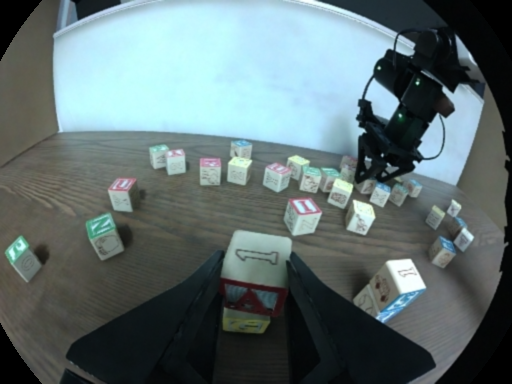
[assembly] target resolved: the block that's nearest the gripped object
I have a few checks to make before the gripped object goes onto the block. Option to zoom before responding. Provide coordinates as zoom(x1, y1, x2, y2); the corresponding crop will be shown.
zoom(190, 250, 320, 380)
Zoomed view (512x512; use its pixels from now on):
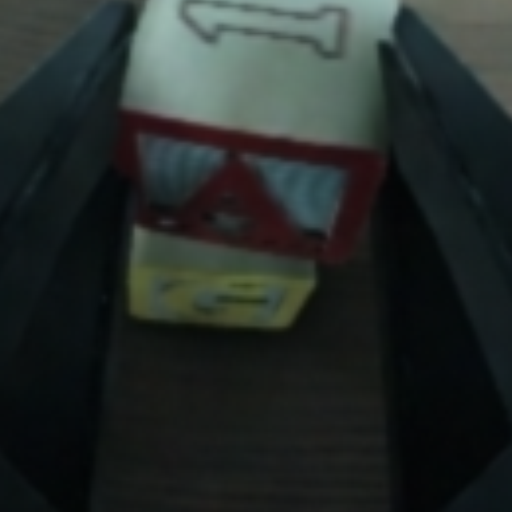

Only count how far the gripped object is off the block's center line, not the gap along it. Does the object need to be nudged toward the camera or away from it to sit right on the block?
Away from it

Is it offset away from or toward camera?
Toward

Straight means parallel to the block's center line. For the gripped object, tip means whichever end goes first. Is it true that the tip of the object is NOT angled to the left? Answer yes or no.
yes

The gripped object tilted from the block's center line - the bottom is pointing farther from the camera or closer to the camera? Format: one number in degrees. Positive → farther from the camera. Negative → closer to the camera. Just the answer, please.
-0.5

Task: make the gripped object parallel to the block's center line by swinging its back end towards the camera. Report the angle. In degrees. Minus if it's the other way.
+0.5

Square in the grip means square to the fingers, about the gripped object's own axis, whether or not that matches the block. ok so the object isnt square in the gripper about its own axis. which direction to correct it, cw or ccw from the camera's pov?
ccw

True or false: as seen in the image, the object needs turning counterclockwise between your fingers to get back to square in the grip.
True

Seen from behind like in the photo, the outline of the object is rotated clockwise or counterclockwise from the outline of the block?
clockwise

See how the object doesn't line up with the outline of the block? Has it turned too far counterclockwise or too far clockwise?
clockwise
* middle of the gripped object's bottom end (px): [254, 155]
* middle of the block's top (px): [227, 193]
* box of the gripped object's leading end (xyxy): [126, 57, 364, 266]
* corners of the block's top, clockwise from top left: [149, 110], [310, 124], [315, 280], [131, 266]
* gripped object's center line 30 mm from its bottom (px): [269, 23]
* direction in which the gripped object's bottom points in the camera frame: [-0.06, 0.85, 0.52]
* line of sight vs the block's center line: 26.7°
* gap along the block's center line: 23.7 mm
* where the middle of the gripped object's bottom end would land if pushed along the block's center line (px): [236, 221]
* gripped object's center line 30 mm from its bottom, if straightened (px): [288, 28]
